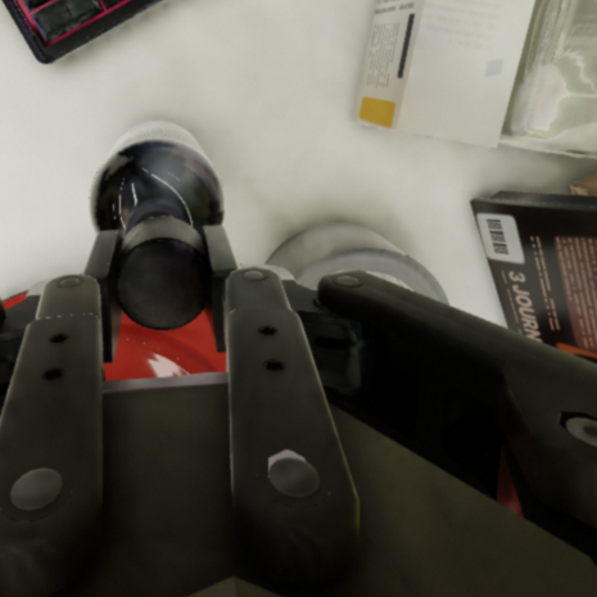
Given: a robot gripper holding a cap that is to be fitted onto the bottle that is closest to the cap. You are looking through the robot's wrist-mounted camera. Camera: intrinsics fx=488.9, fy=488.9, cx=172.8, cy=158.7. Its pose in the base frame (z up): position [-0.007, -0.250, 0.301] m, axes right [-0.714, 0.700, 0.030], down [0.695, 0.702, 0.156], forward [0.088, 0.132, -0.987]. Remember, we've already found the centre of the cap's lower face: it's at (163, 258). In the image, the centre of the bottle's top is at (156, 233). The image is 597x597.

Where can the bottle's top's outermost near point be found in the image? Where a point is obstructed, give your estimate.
(156, 202)
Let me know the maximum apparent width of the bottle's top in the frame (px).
63 px
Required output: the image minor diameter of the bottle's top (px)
60 px
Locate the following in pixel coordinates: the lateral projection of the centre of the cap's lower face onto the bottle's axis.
(156, 258)
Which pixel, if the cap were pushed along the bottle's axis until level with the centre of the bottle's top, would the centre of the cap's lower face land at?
(162, 233)
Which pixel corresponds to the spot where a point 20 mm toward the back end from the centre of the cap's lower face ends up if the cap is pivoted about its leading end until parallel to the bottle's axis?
(163, 285)
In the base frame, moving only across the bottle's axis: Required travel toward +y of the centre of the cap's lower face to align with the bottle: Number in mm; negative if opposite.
-2
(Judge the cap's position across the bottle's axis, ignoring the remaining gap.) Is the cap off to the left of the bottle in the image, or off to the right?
It's off to the right.
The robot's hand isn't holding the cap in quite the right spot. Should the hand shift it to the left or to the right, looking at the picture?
It should shift it to the left.
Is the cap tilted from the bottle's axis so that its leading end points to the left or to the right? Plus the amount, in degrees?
0°
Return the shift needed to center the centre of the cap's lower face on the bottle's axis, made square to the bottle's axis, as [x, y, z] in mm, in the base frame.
[1.3, -1.5, 0.0]
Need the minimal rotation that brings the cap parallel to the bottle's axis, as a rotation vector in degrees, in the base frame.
[0, 1, 0]
